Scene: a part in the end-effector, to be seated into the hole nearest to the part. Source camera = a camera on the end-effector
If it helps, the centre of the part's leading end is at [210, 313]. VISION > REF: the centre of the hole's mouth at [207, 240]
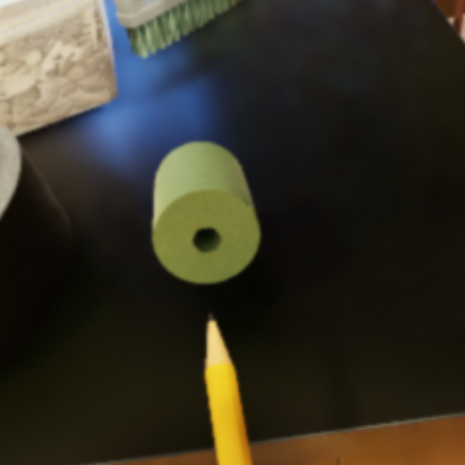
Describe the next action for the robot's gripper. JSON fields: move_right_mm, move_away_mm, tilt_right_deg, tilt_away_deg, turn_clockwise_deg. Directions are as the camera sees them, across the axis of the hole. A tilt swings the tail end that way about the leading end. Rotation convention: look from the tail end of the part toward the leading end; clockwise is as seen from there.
{"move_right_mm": 1.7, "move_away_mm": -3.9, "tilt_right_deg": -2, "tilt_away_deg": -20, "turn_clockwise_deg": 0}

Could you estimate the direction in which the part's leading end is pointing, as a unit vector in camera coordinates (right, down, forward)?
[-0.14, -0.88, 0.46]

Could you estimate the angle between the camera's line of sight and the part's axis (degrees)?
60°

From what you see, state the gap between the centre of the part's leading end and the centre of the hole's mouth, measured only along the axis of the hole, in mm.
32.7 mm

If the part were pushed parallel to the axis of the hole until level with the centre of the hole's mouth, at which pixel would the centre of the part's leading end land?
[203, 251]

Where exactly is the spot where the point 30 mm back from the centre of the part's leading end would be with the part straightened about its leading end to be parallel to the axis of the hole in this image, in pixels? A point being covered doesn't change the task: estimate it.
[219, 397]
